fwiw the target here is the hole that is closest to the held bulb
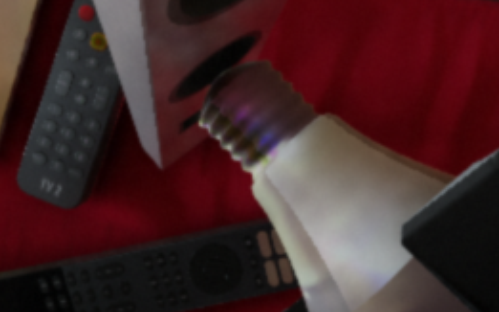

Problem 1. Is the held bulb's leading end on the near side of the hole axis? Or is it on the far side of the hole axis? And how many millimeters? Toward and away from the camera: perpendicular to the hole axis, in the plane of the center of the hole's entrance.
Hard to tell from this view: probably between 11.0 mm to the near side and 0.0 mm. I'd look again from closer, or from another side.
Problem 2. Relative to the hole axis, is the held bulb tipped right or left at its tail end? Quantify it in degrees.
right, 5°
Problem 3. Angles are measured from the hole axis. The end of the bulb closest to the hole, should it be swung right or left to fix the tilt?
It should be swung right.
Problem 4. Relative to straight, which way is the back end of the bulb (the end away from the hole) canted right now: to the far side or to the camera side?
Camera side
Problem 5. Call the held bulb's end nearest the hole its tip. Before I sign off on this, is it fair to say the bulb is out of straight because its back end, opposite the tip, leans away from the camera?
No
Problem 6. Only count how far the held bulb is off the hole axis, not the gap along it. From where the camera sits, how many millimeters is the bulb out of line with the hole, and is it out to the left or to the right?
0.9 mm, to the left
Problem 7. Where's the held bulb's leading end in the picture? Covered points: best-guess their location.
(221, 78)
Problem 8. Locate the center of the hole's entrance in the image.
(216, 67)
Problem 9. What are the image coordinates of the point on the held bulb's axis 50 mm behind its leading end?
(346, 207)
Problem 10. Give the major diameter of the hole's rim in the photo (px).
99 px
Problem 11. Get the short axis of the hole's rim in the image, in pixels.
21 px
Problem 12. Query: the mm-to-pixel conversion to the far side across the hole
0.7
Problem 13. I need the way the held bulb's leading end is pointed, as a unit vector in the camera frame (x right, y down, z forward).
[-0.70, -0.72, 0.03]
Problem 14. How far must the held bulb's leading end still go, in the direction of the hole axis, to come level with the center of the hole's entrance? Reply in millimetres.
4.3 mm
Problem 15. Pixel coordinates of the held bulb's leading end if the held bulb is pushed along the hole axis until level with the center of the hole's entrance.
(211, 66)
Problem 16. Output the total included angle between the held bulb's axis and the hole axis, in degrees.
8°
